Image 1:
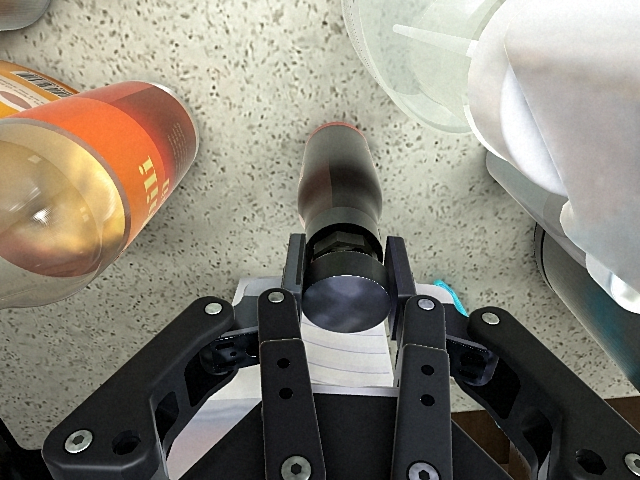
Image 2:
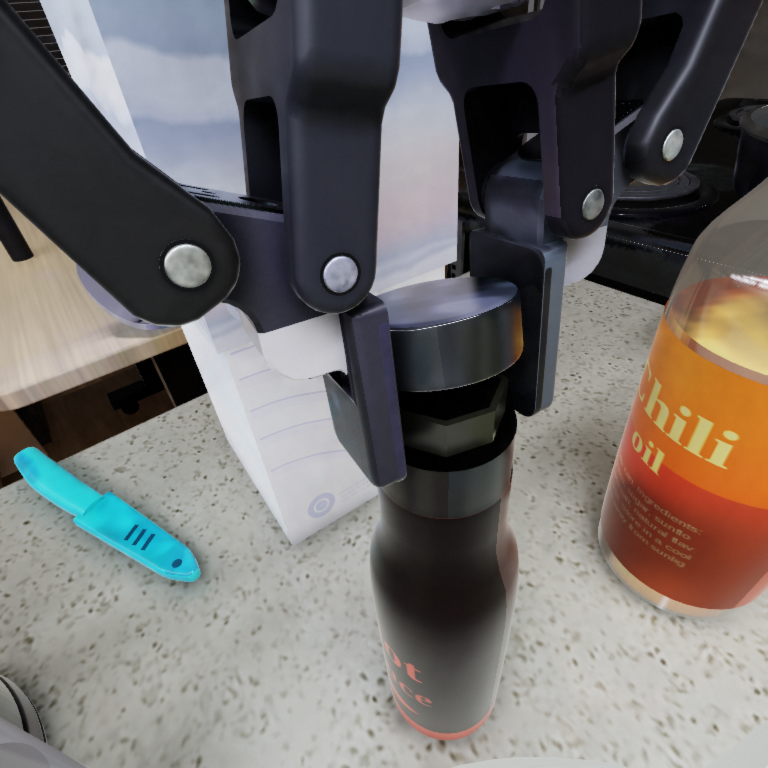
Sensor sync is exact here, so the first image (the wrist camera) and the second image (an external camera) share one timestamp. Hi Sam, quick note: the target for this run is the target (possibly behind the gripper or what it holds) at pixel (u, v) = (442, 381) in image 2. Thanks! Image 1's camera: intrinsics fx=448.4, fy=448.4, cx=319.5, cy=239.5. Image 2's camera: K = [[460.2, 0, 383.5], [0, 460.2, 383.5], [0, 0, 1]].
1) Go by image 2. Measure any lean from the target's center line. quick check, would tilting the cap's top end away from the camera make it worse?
yes
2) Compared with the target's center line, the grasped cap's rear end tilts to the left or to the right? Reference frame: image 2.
left
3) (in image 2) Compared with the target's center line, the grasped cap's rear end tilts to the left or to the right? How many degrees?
left, 7 degrees
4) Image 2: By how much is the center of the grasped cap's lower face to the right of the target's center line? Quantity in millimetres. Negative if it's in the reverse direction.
0
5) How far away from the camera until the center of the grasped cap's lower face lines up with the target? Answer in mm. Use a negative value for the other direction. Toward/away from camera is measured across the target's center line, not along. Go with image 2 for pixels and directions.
0
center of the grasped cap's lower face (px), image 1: [345, 280]
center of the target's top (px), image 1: [343, 271]
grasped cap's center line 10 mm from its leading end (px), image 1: [345, 301]
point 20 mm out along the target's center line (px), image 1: [345, 301]
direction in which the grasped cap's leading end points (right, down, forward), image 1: [0.04, -0.67, 0.74]
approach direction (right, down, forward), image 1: [0.02, -0.46, 0.89]
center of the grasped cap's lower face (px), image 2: [440, 357]
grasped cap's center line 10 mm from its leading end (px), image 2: [433, 310]
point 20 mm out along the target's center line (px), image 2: [442, 297]
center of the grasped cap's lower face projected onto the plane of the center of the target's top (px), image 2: [440, 382]
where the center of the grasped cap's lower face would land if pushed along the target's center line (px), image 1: [345, 271]
